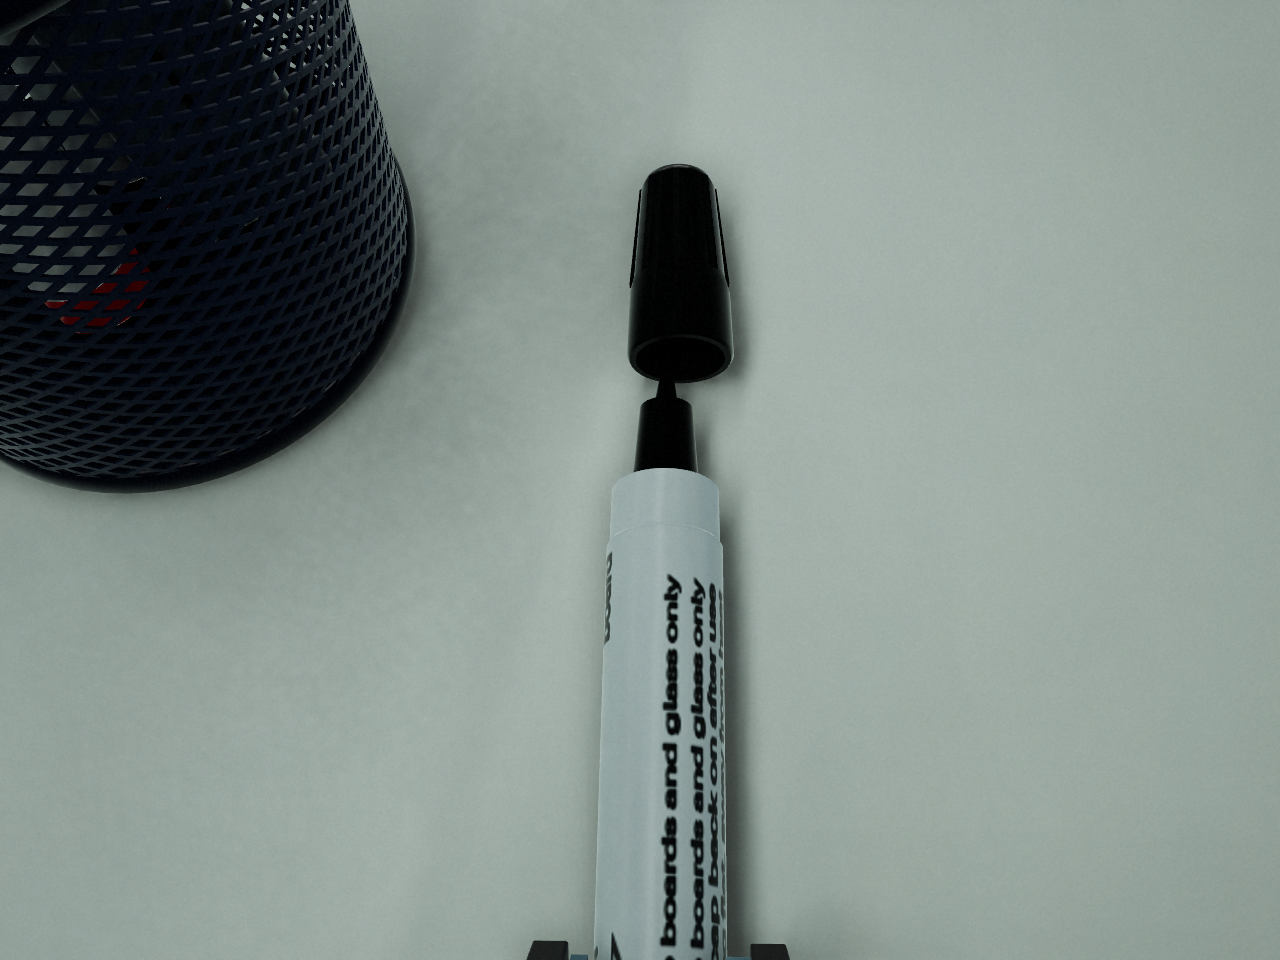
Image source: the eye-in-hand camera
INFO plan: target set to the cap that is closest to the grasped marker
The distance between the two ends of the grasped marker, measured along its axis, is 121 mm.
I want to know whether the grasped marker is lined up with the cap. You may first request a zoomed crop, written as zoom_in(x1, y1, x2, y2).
zoom_in(560, 270, 850, 560)
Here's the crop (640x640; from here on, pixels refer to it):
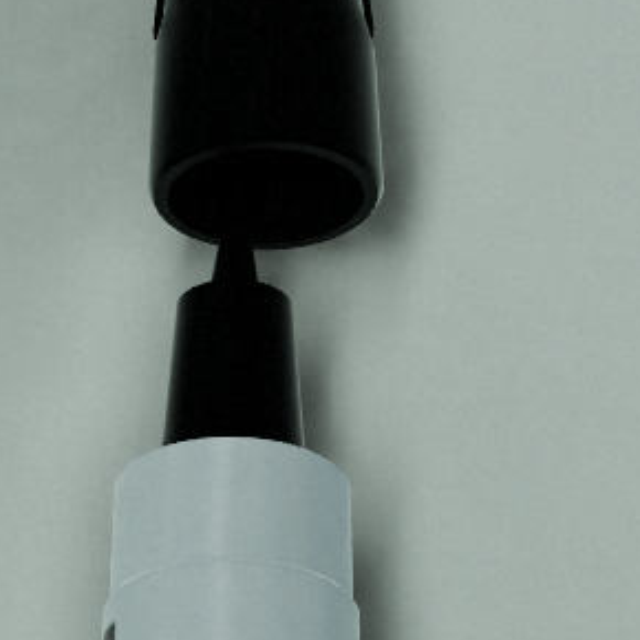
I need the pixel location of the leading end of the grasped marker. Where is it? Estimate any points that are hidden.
[235, 233]
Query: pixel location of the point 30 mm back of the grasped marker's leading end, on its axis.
[231, 630]
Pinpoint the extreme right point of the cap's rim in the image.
[364, 196]
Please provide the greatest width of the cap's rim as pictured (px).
195 px
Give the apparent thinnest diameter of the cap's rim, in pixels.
94 px
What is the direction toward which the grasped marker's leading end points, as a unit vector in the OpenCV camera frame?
[0.02, -0.89, 0.46]
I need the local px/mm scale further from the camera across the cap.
7.1
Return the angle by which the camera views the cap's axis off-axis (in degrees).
61°
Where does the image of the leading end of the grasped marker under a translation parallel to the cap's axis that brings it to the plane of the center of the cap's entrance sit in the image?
[235, 214]
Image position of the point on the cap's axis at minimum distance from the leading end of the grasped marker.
[265, 217]
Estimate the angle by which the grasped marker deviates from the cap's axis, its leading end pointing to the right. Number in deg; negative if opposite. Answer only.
1
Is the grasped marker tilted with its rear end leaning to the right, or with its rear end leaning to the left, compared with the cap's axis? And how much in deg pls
left, 1°
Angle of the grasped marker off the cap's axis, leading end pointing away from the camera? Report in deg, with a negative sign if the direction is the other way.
4
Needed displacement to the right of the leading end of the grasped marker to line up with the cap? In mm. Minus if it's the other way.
2
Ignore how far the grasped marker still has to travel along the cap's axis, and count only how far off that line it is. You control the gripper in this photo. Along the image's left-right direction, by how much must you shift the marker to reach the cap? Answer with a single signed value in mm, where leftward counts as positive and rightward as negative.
-2 mm
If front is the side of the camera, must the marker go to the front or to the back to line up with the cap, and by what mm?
To the front, 2 mm.
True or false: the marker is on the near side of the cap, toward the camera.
False
